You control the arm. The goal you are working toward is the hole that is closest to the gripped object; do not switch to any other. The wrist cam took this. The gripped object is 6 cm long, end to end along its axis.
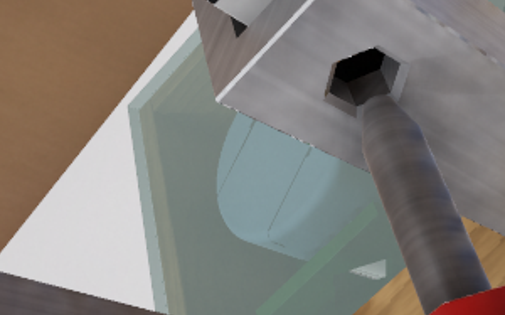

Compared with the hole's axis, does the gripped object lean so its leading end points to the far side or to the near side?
Near side

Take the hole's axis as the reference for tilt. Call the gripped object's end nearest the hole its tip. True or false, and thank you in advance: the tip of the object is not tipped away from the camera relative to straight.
True

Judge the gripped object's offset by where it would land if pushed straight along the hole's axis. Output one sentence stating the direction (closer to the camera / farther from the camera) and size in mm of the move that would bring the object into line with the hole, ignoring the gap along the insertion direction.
Move it 2 mm farther from the camera.

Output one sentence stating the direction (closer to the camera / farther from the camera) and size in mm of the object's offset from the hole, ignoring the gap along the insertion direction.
The object is 2 mm closer to the camera.

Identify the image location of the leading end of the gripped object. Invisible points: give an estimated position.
(377, 104)

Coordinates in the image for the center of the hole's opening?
(366, 82)

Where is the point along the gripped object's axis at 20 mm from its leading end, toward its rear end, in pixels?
(445, 270)

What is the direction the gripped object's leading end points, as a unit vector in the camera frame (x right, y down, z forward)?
[-0.34, -0.70, 0.63]

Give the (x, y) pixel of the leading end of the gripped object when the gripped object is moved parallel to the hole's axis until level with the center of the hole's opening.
(362, 71)

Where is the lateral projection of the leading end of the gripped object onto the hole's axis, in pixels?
(380, 115)
